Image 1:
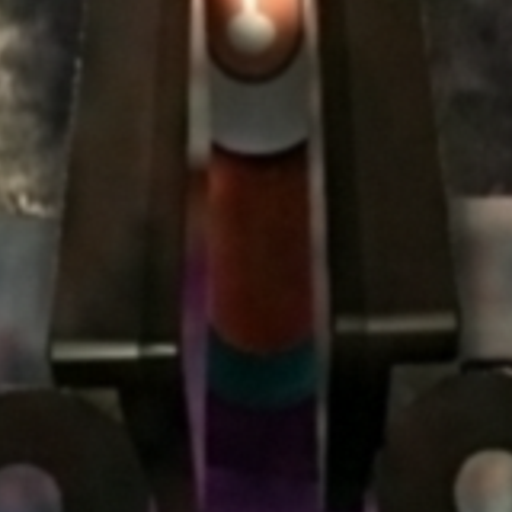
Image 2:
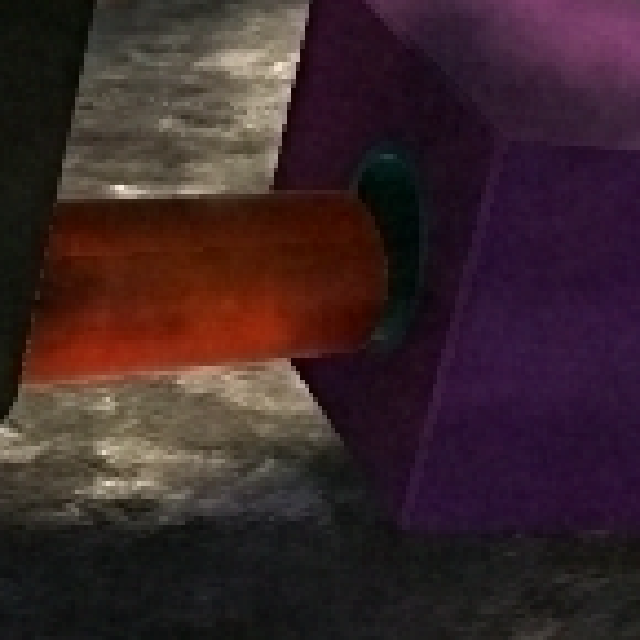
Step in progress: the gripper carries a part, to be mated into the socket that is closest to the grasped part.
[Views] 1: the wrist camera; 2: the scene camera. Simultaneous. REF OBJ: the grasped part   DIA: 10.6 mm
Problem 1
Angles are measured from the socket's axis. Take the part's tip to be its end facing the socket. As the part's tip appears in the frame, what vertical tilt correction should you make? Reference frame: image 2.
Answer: Tip tilted down

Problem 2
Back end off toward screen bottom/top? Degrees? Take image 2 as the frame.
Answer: Toward screen bottom, 6°

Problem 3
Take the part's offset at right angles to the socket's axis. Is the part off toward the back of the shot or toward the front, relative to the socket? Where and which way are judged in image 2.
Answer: Toward the back

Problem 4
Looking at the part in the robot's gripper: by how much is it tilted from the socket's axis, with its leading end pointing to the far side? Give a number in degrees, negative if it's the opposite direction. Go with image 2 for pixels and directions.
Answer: 9

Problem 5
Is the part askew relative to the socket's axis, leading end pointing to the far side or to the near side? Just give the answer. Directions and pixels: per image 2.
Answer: far side

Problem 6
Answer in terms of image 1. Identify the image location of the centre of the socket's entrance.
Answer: (258, 335)

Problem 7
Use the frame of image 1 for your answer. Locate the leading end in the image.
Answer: (265, 304)

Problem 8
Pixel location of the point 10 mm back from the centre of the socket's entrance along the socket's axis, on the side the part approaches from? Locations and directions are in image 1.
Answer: (277, 265)

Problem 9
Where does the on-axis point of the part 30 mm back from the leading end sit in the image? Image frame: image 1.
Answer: (256, 46)

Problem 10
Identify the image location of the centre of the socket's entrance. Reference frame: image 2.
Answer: (381, 247)

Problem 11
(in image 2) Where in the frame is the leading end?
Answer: (345, 270)

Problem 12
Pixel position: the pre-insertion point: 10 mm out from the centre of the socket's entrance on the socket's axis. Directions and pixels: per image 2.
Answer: (230, 237)

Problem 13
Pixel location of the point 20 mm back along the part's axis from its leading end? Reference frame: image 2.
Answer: (48, 292)

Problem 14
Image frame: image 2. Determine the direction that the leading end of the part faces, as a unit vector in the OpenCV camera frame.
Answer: [0.80, -0.13, 0.59]

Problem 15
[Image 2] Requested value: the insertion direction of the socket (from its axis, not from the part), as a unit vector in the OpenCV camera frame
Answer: [0.88, 0.00, 0.48]

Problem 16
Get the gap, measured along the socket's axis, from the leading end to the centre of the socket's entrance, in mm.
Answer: 2 mm

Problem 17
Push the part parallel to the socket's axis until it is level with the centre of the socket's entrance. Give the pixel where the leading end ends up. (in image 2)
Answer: (375, 272)

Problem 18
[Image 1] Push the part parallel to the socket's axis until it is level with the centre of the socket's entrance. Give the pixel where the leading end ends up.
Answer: (261, 317)
